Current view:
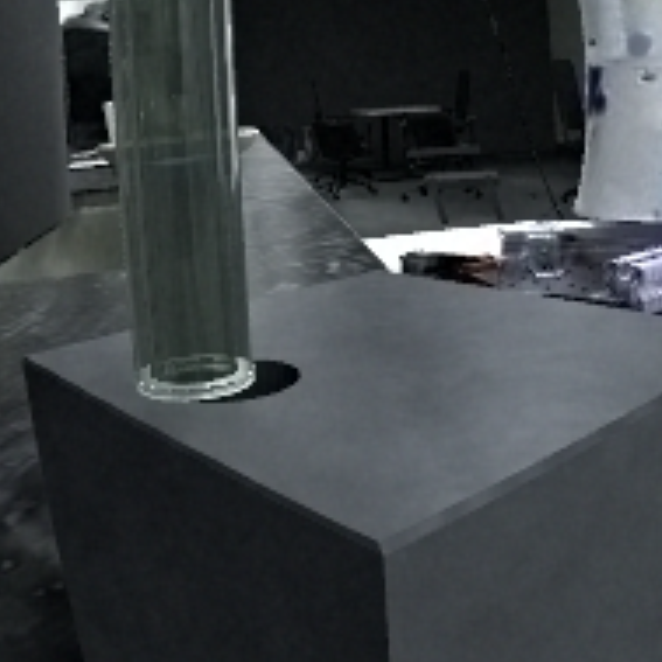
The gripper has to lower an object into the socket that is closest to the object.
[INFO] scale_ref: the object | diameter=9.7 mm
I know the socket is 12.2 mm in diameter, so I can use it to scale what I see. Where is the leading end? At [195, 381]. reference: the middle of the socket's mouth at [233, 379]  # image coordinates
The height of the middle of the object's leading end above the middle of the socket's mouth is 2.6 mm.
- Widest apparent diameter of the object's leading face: 119 px
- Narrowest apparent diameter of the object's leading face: 35 px
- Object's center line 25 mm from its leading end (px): [173, 72]
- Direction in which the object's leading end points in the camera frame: [0.05, 0.98, 0.20]
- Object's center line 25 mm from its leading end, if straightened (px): [163, 73]
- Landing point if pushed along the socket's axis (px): [199, 410]
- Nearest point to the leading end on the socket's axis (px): [230, 352]
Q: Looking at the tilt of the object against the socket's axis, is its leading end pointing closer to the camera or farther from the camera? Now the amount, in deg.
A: 0°
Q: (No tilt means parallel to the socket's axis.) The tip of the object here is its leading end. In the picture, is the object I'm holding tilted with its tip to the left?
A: Yes
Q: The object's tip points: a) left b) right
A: a
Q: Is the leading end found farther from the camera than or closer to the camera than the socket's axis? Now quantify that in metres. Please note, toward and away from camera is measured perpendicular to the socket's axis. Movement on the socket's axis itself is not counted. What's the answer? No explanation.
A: Closer, 0.0073 m
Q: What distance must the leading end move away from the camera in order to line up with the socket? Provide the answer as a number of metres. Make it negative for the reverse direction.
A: 0.0073
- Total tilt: 2°
